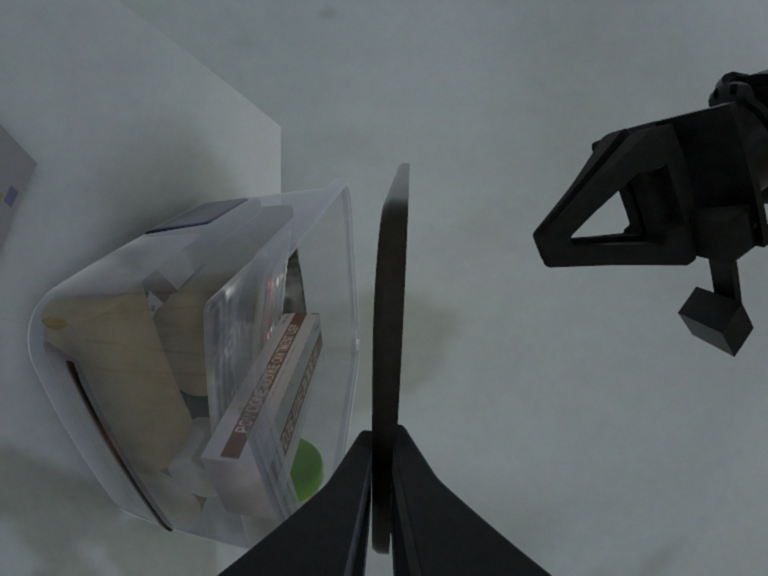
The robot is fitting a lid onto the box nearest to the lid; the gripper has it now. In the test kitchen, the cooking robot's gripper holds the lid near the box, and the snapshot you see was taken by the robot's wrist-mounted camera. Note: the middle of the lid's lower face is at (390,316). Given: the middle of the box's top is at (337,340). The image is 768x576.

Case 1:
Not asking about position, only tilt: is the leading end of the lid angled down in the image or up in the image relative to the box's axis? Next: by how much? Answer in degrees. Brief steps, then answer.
Leading end at (390,316)
10 mm back along its center line: (411,317)
If it were straight, that would be at (411,316)
The difference has a component of 1.3 px down in the image
At about 2.15 px/mm, that's 1.3 / 2.15 = 0.6 mm
Its tail end leans asin(0.6 / 10) = 3° that way, so its leading end points up in the image
Final answer: 3 degrees up
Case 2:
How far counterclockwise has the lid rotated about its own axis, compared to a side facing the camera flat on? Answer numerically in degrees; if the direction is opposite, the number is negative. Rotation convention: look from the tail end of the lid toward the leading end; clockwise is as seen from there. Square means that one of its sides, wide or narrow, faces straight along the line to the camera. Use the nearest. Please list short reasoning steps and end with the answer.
Across its leading end, its midline runs from (386,421) to (394,174)
Square to the camera, that would run from (383,451) to (396,182)
So it's rolled about 27° counterclockwise
Final answer: 27
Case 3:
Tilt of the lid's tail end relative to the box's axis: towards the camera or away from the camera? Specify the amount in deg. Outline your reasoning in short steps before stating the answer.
If it were straight, the lid would be seen about 89° from end-on
It's seen about 88° from end-on
Its tail end leans 89 - 88 = 1° towards the camera, so its leading end points away from the camera
Final answer: 1 degree towards
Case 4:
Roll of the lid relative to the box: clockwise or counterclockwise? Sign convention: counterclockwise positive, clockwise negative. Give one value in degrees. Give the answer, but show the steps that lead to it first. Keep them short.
Across its leading end, its midline runs from (386,421) to (394,174)
Matched to the box, that would run from (386,419) to (394,174)
So it's rolled about 1° clockwise
Final answer: -1
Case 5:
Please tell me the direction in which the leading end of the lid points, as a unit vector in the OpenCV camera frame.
[-1.00, -0.05, 0.05]
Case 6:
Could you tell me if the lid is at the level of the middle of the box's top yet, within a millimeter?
no
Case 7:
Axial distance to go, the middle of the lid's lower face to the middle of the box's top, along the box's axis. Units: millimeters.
23.7 mm
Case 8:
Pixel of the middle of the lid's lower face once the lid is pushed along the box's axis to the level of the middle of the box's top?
(339,317)
